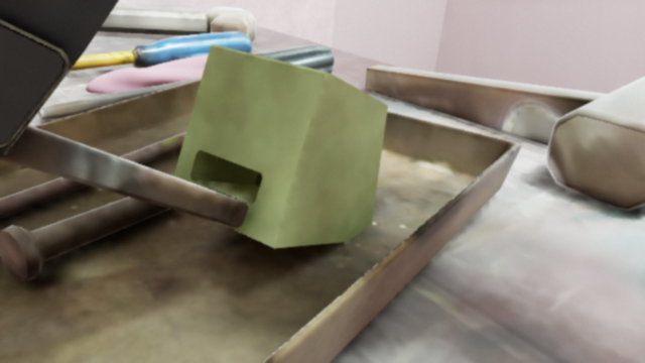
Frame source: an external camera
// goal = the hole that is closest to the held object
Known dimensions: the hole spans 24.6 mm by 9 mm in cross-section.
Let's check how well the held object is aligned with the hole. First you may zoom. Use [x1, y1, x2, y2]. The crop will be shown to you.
[0, 43, 320, 363]
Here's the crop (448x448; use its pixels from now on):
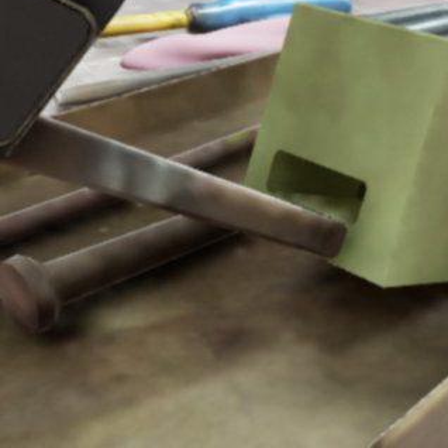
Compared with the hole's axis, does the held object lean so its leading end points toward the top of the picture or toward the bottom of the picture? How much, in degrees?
down, 12°
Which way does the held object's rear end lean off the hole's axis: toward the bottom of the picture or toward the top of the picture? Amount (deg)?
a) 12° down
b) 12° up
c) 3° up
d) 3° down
b
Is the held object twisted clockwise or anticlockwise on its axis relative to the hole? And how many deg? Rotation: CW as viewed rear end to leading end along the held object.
anticlockwise, 3°
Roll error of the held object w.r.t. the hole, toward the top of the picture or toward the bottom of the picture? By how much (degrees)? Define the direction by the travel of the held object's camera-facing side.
up, 3°
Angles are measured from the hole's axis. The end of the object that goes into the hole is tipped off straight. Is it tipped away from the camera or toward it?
toward
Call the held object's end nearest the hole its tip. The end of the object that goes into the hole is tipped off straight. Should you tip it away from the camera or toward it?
away
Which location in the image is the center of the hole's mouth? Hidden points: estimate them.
x=314, y=186
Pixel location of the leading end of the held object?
x=306, y=228
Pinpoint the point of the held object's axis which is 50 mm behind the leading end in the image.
x=58, y=147
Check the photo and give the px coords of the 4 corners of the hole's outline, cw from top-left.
x=276, y=148, x=368, y=183, x=355, y=227, x=264, y=189
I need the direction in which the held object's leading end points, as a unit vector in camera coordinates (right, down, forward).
[0.56, 0.27, 0.78]
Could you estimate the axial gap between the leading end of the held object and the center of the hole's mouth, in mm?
1.6 mm
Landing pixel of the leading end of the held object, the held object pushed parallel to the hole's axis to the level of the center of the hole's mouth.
x=311, y=228
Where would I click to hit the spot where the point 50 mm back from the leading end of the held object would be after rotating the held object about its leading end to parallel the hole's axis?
x=73, y=220
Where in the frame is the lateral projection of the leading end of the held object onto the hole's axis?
x=309, y=185
